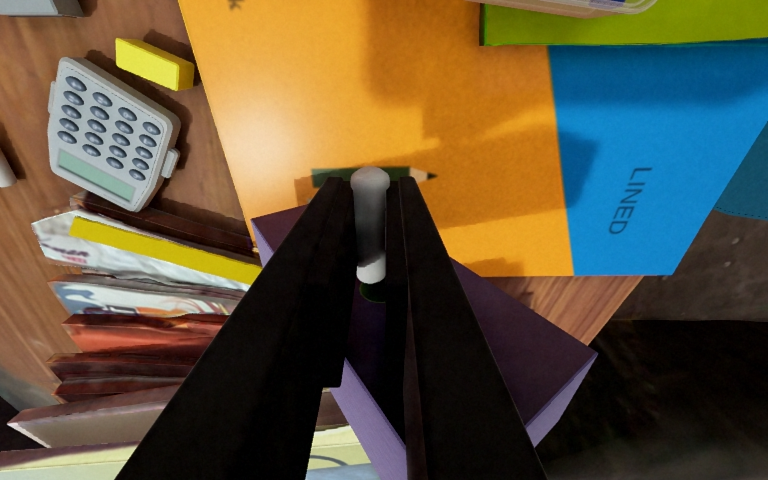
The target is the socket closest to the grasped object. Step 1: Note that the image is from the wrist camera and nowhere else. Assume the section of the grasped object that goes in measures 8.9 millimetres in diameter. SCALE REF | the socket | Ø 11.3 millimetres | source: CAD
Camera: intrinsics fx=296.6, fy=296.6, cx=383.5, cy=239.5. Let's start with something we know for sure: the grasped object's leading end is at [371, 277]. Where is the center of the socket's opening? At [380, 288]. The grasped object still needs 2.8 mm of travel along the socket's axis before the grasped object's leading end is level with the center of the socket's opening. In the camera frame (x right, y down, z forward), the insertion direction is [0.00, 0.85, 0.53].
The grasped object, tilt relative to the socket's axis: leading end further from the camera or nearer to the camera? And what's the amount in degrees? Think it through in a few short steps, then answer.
Leading end at [371, 277]
30 mm back along its center line: [370, 178]
If it were straight, that would be at [368, 177]
The difference has a component of 1.2 px nearer to the camera
At about 1.5 px/mm, that's 1.2 / 1.5 = 0.8 mm
Its back end leans asin(0.8 / 30) = 2° that way, so its leading end points further from the camera
Answer: Further, 2 degrees
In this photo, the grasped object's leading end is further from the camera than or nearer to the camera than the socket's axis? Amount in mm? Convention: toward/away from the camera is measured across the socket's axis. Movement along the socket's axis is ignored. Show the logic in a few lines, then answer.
Leading end at [371, 277], socket at [380, 288]
Gap along the axis ≈ 2.8 mm
Pushed straight in, it lands at [371, 284]
Its miss has a component of 3.4 px further from the camera
Scale that way ≈ 2.27 px/mm
Offset = 3.4 / 2.27 = 1.5 mm
Answer: Further, 1.5 mm
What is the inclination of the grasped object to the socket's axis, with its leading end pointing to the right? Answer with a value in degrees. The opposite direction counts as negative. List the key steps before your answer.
Leading end at [371, 277]
30 mm back along its center line: [370, 178]
If it were straight, that would be at [368, 177]
The difference has a component of 1.8 px to the right
At about 4.28 px/mm, that's 1.8 / 4.28 = 0.4 mm
Its back end leans asin(0.4 / 30) = 1° that way, so its leading end points to the left
Answer: -1
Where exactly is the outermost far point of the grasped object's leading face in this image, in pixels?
[371, 268]
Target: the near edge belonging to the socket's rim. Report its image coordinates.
[381, 302]
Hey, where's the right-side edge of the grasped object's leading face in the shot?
[385, 277]
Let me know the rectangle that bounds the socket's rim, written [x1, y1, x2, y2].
[361, 275, 400, 301]
